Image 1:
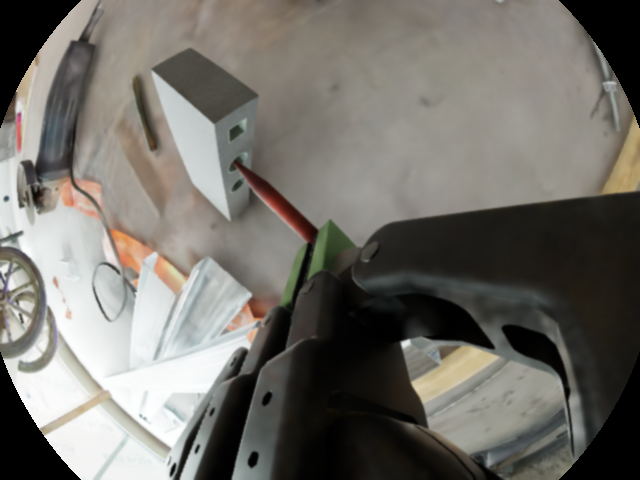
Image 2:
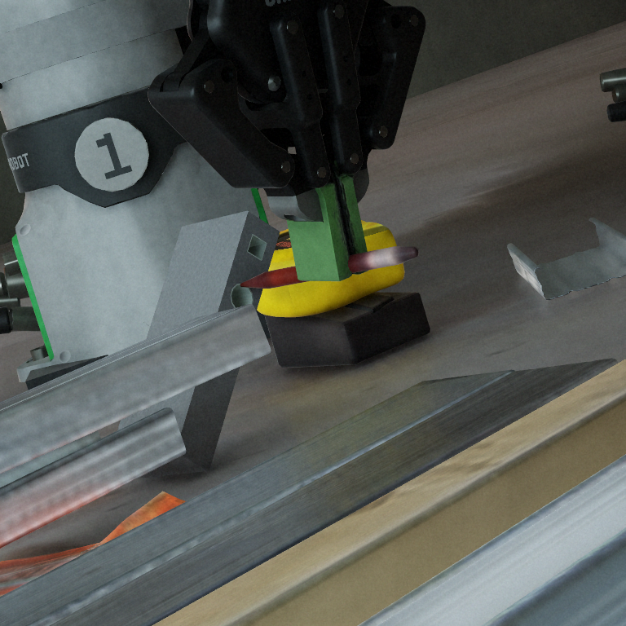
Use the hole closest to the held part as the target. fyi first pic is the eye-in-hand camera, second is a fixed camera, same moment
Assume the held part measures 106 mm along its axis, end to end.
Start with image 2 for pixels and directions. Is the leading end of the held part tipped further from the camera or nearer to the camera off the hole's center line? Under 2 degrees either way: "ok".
ok
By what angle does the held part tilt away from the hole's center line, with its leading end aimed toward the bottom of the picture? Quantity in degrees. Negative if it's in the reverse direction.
0
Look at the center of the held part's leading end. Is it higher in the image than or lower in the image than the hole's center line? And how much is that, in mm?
higher, 5.2 mm
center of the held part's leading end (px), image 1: (233, 160)
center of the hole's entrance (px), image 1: (237, 162)
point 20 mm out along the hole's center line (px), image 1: (268, 191)
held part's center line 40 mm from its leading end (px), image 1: (300, 224)
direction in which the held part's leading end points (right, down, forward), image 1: [-0.72, -0.69, -0.10]
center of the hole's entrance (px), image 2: (241, 297)
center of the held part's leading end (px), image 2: (240, 285)
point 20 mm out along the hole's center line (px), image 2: (273, 291)
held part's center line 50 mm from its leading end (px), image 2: (320, 270)
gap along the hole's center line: 0.1 mm
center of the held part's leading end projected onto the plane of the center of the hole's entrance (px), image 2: (240, 285)
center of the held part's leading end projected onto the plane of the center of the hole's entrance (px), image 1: (233, 160)
